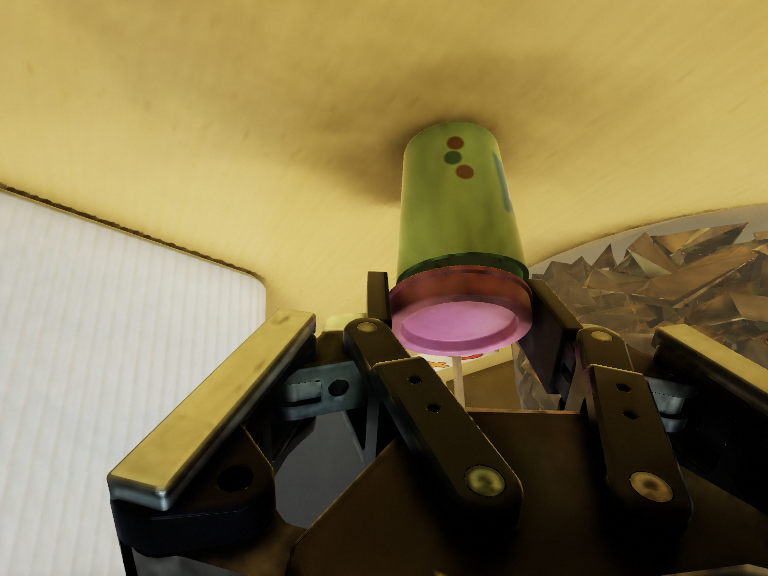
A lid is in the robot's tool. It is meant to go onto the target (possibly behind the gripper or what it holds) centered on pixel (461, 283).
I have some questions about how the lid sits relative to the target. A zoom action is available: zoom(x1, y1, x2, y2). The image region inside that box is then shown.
zoom(340, 140, 650, 450)
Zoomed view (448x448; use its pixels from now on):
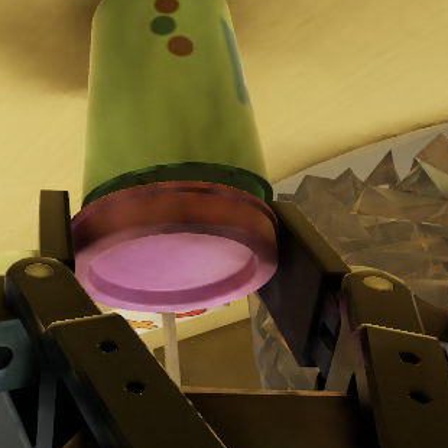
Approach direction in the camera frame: [-0.01, -0.91, 0.41]
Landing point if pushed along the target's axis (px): (166, 207)
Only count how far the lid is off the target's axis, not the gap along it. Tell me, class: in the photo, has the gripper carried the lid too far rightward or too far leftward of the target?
It has carried it too far leftward.
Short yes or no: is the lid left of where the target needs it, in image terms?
Yes
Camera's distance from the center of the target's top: 16.8 cm
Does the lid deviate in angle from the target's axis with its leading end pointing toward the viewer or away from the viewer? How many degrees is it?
6 degrees away
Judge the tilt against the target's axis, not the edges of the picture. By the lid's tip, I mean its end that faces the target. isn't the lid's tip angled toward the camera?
no
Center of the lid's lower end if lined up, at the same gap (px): (178, 237)
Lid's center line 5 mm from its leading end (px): (170, 256)
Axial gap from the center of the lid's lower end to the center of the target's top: 8 mm
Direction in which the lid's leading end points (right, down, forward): [0.00, -0.87, 0.50]
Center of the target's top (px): (175, 207)
